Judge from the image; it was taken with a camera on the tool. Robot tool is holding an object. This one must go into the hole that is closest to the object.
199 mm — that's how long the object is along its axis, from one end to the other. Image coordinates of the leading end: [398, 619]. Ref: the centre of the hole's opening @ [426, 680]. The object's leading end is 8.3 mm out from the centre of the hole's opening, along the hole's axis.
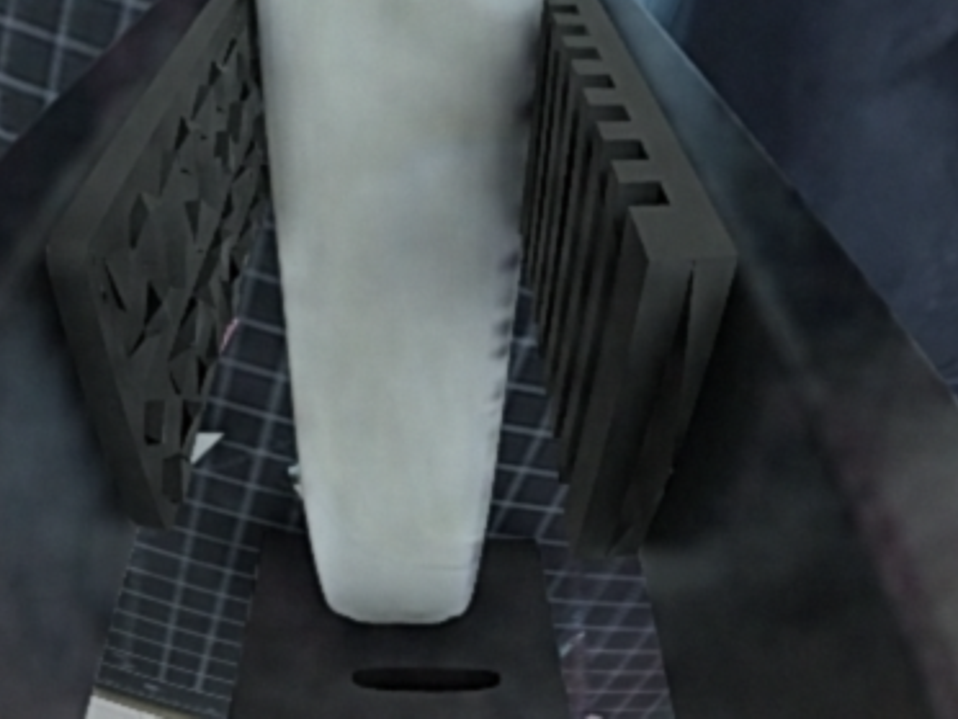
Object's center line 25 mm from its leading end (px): [398, 562]
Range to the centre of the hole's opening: 15.8 cm
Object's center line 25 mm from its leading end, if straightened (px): [402, 531]
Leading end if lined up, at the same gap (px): [428, 656]
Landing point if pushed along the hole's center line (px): [397, 644]
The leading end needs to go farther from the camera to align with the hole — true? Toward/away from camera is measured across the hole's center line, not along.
No
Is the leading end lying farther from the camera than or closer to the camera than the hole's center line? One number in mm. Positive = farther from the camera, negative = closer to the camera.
8
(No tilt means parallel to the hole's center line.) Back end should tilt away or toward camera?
away
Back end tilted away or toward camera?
toward
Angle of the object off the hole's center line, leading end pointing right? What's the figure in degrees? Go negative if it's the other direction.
0
